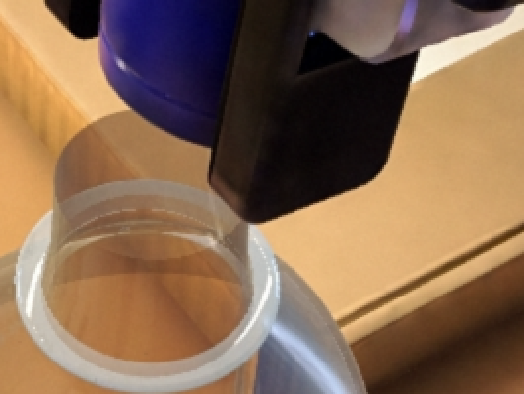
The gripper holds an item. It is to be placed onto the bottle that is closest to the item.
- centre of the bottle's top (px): (152,181)
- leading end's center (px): (222,77)
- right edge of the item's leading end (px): (346,102)
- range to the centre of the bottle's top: 21.9 cm
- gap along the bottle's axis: 8 mm
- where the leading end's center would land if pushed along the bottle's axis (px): (219,123)
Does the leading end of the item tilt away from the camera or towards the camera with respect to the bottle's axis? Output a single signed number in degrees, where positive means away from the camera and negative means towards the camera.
-12
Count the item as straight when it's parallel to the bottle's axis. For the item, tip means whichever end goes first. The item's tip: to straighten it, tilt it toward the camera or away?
Away, by 12°.
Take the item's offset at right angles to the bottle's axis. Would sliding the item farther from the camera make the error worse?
Yes
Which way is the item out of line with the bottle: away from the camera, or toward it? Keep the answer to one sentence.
It is out of line away from the camera.
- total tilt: 14 degrees
